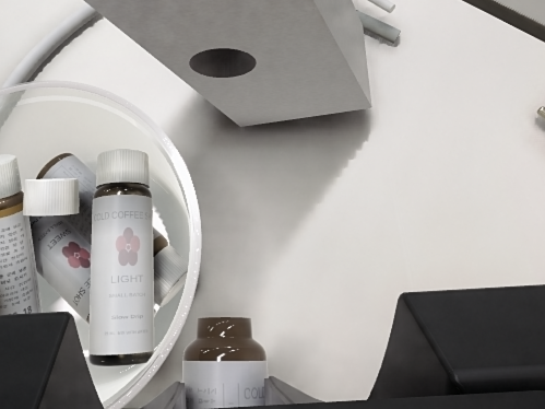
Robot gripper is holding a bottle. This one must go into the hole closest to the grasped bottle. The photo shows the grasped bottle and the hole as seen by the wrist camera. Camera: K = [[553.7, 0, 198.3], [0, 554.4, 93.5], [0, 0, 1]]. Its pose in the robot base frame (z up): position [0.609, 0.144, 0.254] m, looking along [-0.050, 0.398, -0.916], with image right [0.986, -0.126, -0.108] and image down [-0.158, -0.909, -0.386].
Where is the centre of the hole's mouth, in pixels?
(222, 63)

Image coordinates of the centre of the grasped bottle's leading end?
(223, 318)

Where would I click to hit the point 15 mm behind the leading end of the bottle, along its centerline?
(225, 376)

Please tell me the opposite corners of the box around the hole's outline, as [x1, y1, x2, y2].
[189, 48, 256, 77]

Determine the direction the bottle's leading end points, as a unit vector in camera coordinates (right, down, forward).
[0.00, -0.91, 0.42]

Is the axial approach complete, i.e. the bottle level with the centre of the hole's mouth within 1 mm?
no

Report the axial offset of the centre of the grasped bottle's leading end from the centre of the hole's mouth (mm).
87.0 mm

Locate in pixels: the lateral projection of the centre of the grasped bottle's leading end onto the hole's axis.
(223, 319)

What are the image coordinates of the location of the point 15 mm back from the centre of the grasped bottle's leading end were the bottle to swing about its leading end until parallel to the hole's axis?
(224, 376)

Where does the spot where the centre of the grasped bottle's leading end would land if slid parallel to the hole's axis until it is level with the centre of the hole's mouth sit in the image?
(223, 51)

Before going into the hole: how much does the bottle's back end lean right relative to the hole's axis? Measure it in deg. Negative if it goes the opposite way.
1

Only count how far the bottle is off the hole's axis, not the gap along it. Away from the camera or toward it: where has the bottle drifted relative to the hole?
Toward it

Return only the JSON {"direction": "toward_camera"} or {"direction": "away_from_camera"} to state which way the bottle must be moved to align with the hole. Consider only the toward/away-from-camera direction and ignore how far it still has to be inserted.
{"direction": "away_from_camera"}

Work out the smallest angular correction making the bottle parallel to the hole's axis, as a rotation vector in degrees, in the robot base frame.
[2, 0, -1]

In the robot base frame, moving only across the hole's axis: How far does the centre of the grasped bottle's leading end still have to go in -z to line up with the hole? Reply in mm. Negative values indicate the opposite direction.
10.0

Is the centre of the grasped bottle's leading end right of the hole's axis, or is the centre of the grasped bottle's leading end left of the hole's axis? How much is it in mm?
right, 0.3 mm

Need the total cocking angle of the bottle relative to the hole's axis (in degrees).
2°
